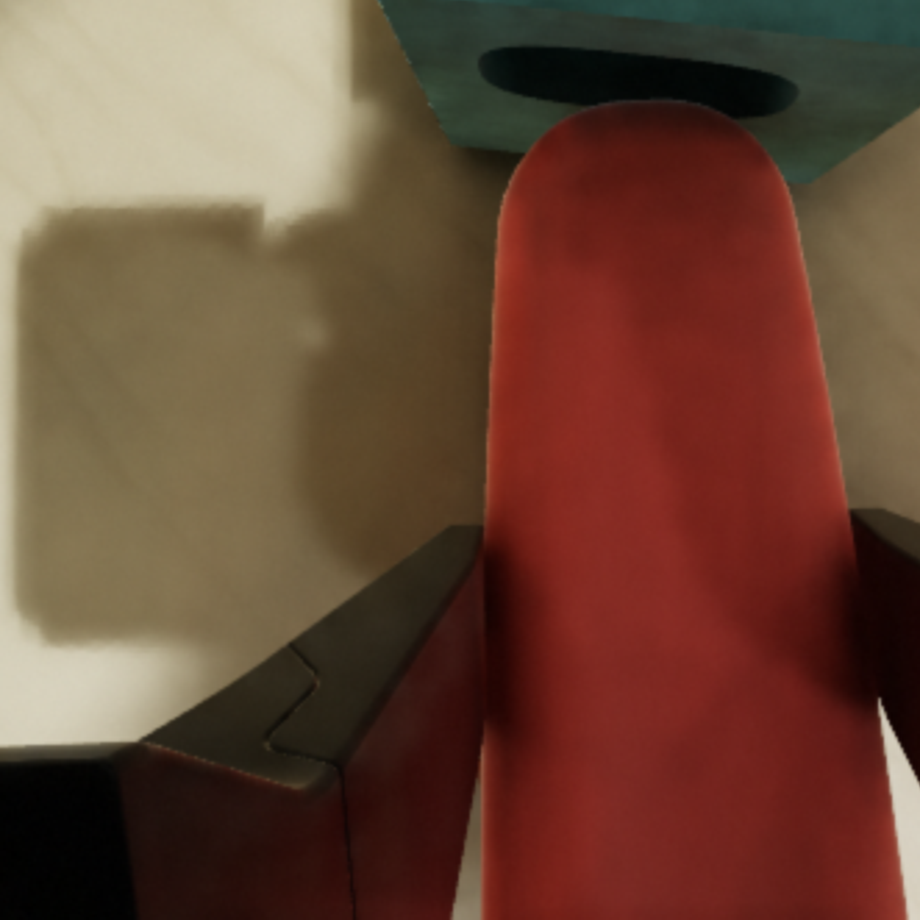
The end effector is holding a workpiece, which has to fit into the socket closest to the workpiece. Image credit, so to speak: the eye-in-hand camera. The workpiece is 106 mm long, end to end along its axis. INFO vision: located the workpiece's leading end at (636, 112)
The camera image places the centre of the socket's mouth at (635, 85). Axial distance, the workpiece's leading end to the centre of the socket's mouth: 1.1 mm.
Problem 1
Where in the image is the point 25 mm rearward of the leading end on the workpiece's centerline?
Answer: (649, 315)
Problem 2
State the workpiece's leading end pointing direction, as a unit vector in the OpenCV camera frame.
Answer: [-0.04, -0.97, 0.23]
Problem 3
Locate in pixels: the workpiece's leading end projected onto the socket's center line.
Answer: (634, 94)
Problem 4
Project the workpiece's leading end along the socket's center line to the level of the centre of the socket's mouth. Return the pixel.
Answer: (637, 103)
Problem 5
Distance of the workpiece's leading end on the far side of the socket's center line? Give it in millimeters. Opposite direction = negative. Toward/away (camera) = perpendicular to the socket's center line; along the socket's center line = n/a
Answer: 7
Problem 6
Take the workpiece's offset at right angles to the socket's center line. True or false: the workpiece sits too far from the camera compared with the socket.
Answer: True
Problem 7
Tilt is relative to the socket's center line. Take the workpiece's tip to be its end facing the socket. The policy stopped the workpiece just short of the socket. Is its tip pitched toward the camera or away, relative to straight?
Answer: Its tip is pitched away from the camera.
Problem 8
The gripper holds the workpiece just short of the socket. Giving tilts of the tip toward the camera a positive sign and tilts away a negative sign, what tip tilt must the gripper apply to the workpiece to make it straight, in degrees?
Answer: +6.6°
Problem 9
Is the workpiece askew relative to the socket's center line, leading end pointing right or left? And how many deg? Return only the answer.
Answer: 9.2° left
